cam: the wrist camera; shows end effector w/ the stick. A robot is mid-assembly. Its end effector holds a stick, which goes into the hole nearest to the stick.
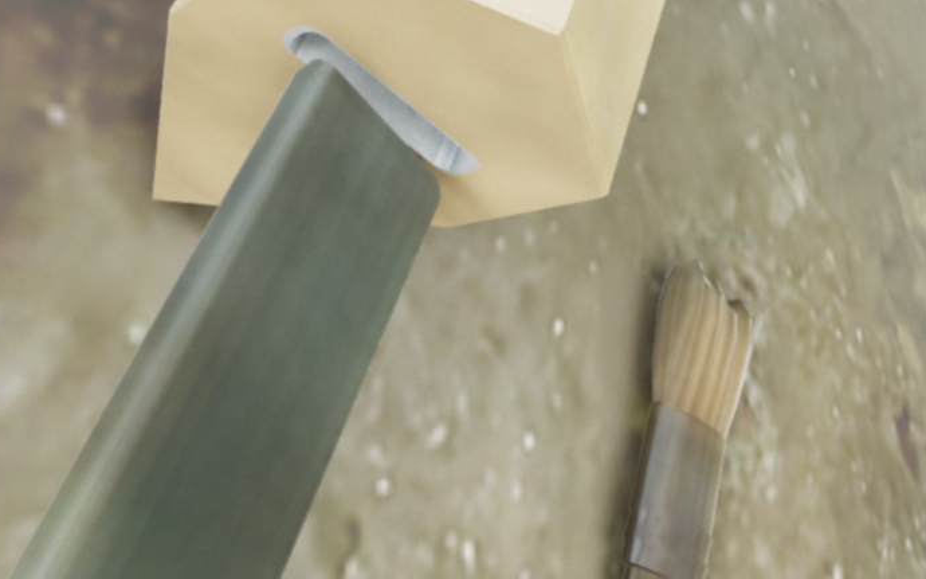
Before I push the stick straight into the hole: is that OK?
No. Turn the stick 13° counterclockwise, as seen from its rear end. Then guide it straight in.
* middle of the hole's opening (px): [383, 105]
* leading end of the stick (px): [377, 127]
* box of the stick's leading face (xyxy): [296, 53, 450, 189]
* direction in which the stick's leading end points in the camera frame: [0.37, -0.80, 0.48]
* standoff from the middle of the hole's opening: 3 mm
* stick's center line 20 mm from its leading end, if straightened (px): [299, 295]
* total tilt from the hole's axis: 1°
